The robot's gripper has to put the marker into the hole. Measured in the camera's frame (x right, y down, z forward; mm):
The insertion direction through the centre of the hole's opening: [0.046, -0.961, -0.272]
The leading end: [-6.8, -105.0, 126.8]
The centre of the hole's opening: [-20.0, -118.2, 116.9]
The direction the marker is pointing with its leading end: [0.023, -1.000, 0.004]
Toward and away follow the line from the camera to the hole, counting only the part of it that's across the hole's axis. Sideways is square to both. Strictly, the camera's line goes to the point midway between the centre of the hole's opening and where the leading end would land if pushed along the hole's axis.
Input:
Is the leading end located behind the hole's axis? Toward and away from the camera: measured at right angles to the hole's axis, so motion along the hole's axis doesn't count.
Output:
yes
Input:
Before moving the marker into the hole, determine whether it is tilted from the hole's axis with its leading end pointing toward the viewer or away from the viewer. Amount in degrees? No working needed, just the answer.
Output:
16° away
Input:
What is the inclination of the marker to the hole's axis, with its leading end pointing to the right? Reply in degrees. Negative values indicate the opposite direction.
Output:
1
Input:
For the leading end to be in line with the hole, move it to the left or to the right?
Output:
left
